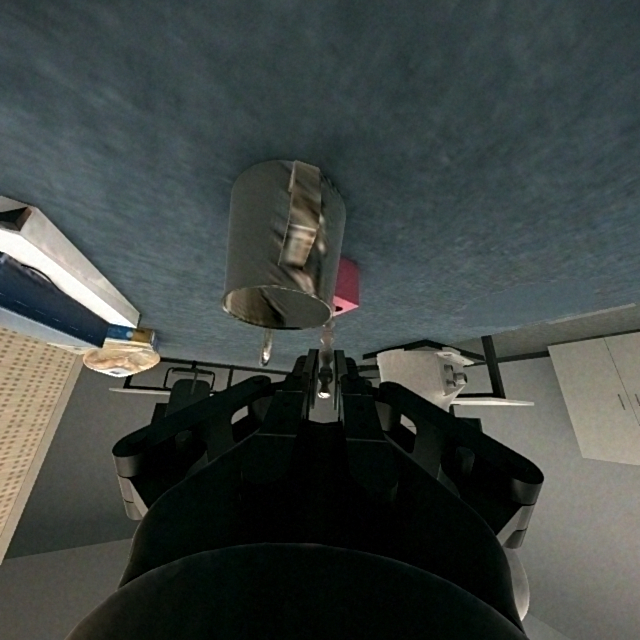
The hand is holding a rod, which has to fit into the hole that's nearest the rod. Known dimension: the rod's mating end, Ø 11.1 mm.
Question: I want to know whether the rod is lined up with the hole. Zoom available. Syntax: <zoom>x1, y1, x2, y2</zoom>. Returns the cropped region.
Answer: <zoom>280, 260, 380, 360</zoom>
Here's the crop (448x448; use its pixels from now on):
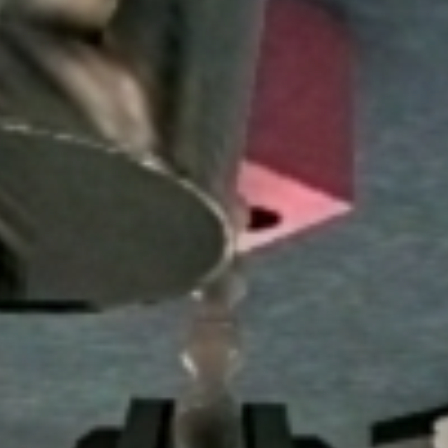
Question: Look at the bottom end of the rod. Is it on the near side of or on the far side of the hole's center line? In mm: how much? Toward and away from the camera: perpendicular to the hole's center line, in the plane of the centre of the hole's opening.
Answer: Unclear from this view: somewhere between 14.0 mm to the near side and 4.0 mm to the near side. A closer look or another angle would help.
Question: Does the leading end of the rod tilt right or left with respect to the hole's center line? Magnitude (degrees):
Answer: 1 degree right
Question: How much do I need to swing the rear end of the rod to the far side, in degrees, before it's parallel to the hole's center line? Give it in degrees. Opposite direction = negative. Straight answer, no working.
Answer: +19
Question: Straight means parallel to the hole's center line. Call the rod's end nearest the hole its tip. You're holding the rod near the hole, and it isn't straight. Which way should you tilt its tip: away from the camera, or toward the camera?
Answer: toward
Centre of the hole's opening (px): (251, 219)
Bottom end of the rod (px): (222, 205)
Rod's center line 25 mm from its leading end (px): (215, 308)
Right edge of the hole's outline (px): (280, 220)
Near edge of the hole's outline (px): (251, 207)
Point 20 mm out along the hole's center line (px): (249, 312)
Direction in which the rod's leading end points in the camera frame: [0.07, -0.77, 0.64]
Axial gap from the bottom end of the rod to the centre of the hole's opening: 2.0 mm
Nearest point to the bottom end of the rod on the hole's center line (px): (251, 228)
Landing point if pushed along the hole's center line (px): (222, 195)
